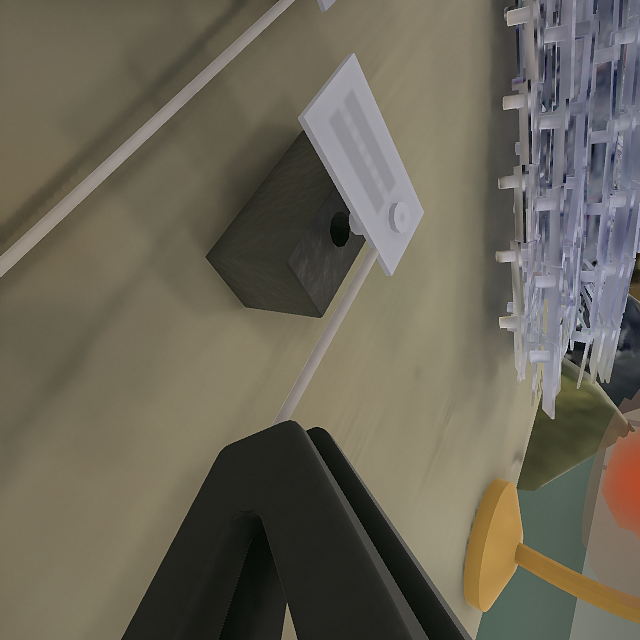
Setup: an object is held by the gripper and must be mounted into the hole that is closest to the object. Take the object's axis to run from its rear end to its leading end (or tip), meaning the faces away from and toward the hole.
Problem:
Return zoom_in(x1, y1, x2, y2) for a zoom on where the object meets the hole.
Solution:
zoom_in(280, 160, 420, 300)
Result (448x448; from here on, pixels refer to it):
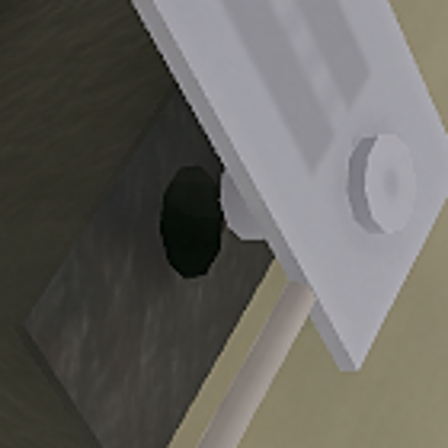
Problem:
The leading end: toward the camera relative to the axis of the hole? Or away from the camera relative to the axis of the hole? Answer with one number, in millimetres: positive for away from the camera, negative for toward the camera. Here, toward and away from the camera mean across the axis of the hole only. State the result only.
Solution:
+2.1
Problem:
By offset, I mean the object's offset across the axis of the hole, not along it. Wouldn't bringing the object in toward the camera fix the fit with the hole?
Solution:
Yes
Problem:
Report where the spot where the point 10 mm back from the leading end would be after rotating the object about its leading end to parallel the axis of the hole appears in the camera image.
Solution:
(370, 195)
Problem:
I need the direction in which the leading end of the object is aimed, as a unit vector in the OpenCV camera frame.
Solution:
[-0.76, -0.06, 0.64]
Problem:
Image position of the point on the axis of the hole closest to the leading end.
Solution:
(229, 222)
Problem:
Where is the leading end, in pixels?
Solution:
(245, 196)
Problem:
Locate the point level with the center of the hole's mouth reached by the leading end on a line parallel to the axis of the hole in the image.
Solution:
(209, 196)
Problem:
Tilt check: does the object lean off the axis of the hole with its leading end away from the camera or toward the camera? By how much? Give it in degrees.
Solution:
Away, 3°
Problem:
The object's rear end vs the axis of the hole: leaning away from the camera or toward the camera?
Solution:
Toward
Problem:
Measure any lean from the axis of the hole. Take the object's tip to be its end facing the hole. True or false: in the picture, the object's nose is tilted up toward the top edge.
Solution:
False
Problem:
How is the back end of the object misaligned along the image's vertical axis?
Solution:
Tilted up
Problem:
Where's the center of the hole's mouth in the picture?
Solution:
(192, 222)
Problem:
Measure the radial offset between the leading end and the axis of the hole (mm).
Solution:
2.8 mm
